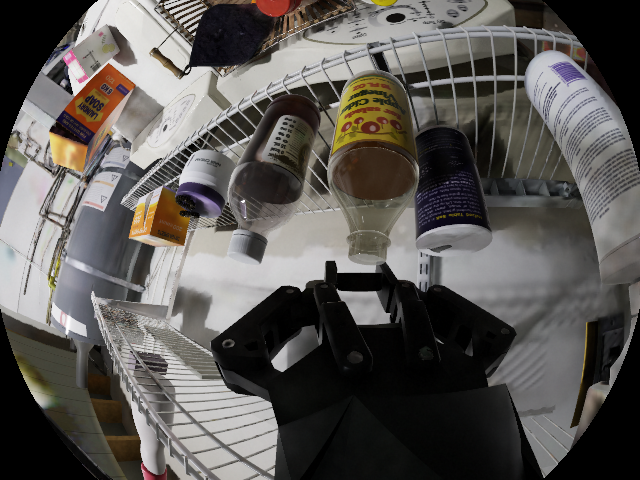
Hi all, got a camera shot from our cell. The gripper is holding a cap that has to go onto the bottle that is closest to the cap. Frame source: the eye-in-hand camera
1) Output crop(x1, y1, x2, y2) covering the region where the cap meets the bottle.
crop(320, 210, 420, 310)
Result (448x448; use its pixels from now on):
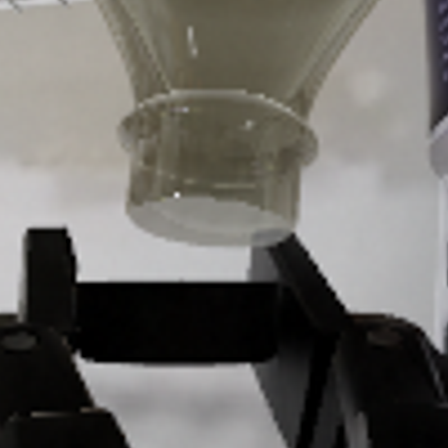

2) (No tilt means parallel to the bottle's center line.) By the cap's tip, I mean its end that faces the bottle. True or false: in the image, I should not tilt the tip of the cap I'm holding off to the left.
True

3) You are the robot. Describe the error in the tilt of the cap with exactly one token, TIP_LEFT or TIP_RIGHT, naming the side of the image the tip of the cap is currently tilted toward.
TIP_LEFT

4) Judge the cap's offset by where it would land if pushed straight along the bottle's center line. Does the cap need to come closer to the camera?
Yes.

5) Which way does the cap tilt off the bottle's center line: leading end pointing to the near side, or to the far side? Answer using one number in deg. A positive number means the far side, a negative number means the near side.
-12

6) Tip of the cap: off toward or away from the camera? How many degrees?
Toward, 12°

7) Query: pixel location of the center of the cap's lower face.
(178,282)

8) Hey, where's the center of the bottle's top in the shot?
(210,225)

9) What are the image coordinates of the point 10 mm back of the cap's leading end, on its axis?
(177,349)

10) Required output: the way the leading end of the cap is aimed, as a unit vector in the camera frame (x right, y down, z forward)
[0.02, -0.99, 0.17]

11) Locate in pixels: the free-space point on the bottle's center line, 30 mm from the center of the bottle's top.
(184,438)

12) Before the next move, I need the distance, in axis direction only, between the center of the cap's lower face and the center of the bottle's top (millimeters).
6.2 mm

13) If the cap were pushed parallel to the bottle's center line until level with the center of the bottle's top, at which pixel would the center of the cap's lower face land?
(182,242)

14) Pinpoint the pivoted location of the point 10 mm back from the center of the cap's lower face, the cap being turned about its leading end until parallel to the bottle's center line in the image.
(169,348)
